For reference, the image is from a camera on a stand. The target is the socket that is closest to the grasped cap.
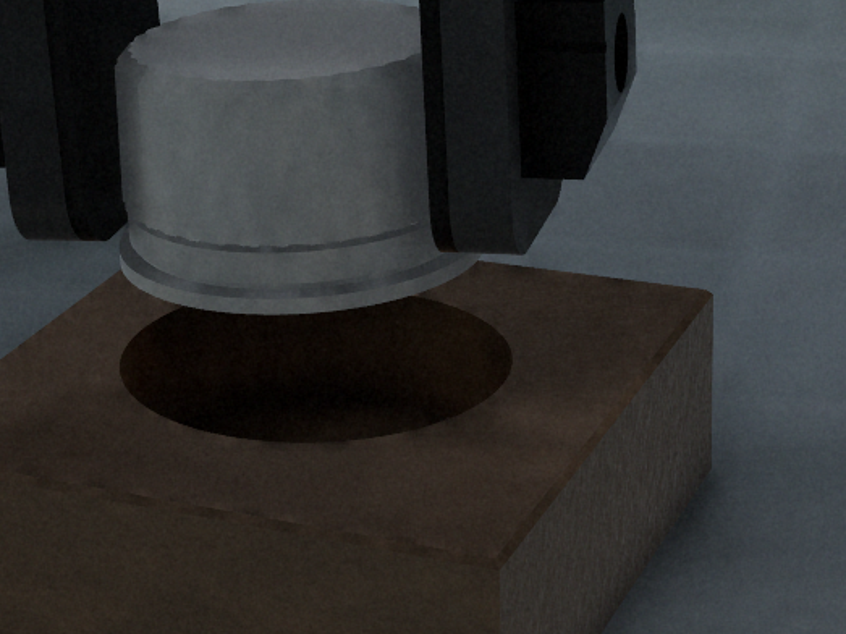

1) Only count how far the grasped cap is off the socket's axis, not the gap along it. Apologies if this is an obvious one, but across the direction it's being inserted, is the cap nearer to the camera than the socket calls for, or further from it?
nearer
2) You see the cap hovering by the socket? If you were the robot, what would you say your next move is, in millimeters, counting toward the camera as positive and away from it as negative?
-1 mm
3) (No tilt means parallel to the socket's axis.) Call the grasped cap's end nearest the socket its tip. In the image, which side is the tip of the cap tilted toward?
Right
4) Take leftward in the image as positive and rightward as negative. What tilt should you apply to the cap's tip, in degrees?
2°
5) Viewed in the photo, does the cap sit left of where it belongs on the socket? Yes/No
Yes
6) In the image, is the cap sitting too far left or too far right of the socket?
Left
